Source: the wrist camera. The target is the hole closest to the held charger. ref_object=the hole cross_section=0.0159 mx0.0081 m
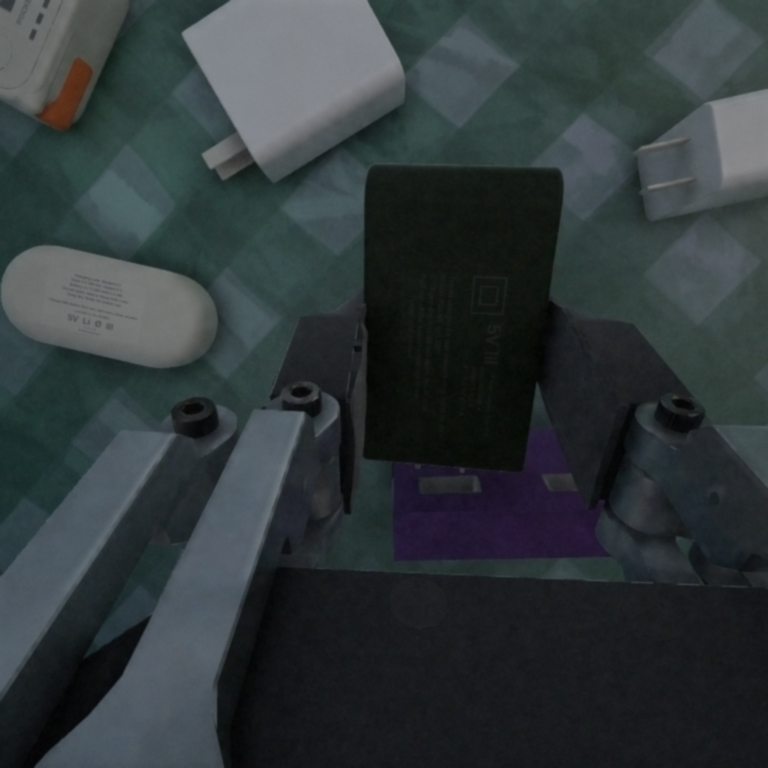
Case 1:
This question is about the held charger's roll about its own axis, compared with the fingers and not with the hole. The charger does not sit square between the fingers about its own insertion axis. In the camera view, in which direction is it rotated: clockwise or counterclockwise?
Clockwise

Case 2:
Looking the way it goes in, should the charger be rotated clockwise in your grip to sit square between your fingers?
No

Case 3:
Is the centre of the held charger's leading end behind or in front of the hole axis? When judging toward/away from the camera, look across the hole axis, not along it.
In front

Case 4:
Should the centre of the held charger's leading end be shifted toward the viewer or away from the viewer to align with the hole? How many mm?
2.6 mm away

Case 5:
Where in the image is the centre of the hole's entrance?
(449, 484)

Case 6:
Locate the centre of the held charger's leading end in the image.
(439, 466)

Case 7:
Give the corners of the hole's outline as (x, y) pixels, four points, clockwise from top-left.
(421, 477), (473, 476), (478, 491), (423, 492)

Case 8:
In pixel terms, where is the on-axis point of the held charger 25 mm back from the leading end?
(445, 386)

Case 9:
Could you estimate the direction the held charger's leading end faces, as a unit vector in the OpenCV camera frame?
[-0.02, 0.93, 0.38]

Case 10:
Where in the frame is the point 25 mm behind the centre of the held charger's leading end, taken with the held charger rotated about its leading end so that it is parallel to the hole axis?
(440, 386)

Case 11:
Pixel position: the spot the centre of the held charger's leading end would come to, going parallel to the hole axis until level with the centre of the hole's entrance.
(439, 488)

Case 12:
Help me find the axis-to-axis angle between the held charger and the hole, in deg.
3
